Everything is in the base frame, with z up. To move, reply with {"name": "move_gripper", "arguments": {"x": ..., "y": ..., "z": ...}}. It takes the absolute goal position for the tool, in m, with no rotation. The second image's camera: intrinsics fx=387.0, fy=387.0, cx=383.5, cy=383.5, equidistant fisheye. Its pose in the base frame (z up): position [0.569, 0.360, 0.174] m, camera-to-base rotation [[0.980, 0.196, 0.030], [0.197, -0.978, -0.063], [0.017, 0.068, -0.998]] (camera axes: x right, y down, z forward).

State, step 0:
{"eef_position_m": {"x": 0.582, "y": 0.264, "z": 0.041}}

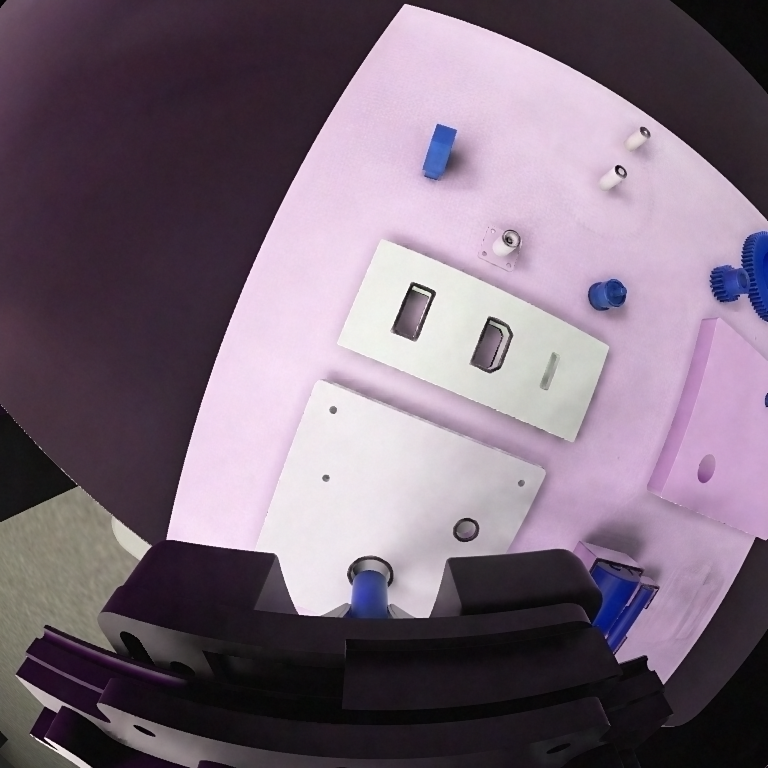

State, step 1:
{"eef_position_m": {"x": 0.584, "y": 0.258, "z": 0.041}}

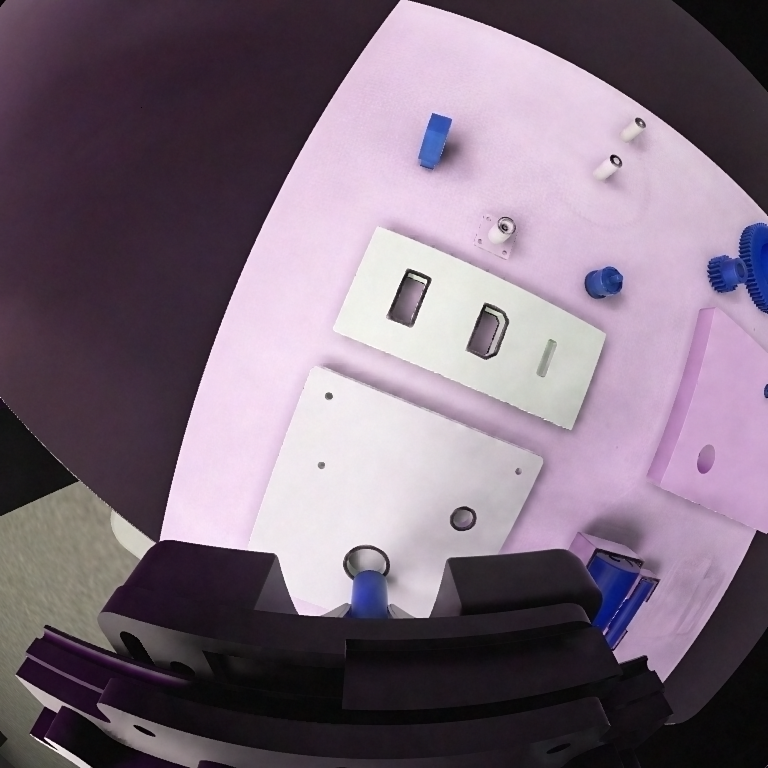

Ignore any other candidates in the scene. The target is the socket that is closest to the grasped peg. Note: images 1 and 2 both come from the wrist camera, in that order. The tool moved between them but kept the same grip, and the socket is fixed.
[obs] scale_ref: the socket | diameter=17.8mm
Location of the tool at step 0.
{"x": 0.582, "y": 0.264, "z": 0.041}
